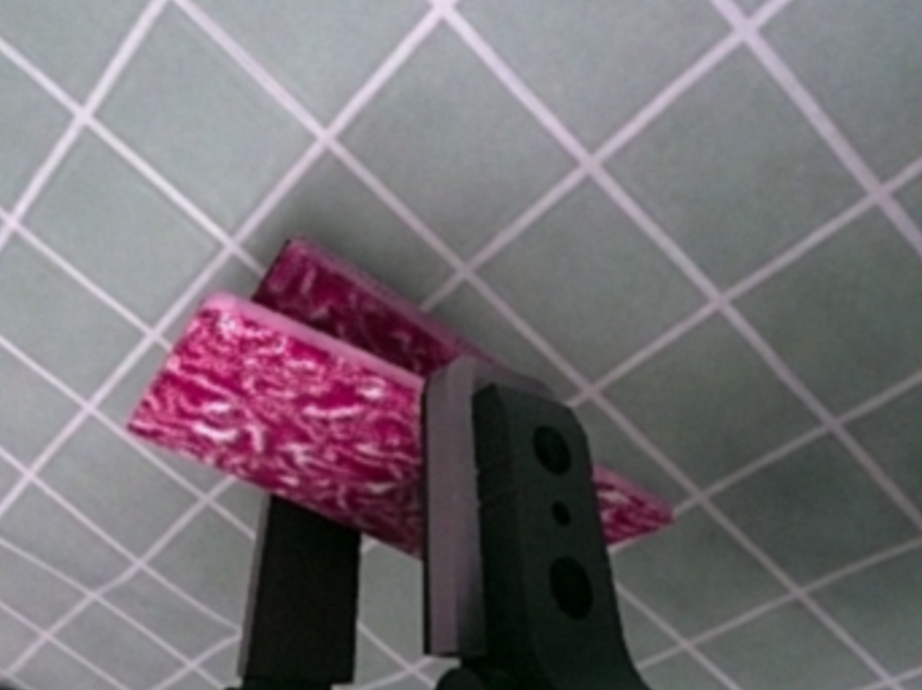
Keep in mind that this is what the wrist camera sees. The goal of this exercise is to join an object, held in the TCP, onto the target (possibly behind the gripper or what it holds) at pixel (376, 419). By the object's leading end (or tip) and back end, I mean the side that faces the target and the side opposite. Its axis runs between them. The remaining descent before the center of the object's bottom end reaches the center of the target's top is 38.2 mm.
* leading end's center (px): (385, 458)
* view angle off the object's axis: 64°
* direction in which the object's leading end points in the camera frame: [0.19, -0.73, 0.65]
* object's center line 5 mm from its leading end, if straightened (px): (382, 477)
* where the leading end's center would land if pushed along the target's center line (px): (406, 355)

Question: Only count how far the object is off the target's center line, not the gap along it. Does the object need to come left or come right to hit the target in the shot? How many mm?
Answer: Left, 3.8 mm

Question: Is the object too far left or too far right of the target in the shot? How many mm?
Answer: Right, 3.8 mm

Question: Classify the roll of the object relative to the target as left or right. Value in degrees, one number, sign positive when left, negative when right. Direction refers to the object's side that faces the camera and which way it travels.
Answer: 1

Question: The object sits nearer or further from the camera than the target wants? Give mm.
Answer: Nearer, 21.1 mm.

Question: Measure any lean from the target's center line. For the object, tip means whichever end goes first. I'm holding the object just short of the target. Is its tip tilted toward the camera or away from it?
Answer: Toward the camera.

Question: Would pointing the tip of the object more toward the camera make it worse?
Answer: Yes

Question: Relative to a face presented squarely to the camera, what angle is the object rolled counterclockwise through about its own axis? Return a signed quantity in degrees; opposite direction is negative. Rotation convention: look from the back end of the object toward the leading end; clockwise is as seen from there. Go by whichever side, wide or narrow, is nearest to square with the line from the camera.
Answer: -26
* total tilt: 24°
